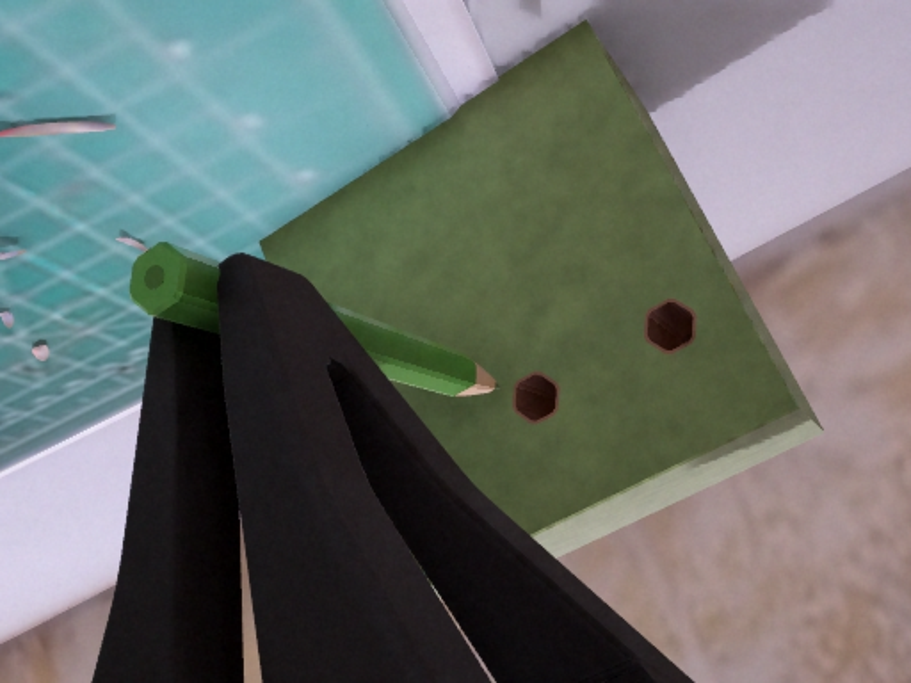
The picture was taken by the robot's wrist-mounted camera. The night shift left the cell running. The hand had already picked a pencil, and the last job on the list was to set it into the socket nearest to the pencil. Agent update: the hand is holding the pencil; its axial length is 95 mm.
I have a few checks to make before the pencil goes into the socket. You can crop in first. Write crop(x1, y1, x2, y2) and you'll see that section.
crop(370, 290, 570, 490)
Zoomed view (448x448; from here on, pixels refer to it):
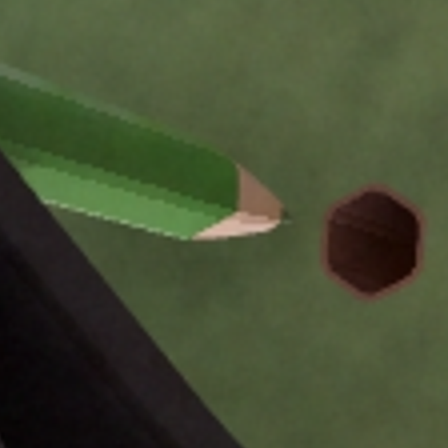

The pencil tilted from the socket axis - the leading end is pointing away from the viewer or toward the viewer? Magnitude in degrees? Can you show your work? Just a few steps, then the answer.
If it were straight, the pencil would be seen about 24° from end-on
It's seen about 23° from end-on
Its tail end leans 24 - 23 = 1° toward the viewer, so its leading end points away from the viewer
=> Away, 1°

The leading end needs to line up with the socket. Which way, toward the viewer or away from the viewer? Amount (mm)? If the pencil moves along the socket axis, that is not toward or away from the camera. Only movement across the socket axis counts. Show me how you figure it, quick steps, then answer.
Leading end at [289, 219], socket at [372, 242]
Gap along the axis ≈ 6.9 mm
Pushed straight in, it lands at [319, 229]
Its miss has a component of 54.0 px away from the viewer
Scale that way ≈ 10.61 px/mm
Offset = 54.0 / 10.61 = 5.1 mm
=> Toward, 5.1 mm
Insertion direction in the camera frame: [0.43, 0.16, 0.89]
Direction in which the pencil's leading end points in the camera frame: [0.42, 0.16, 0.89]
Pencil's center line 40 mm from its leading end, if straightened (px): [65, 148]
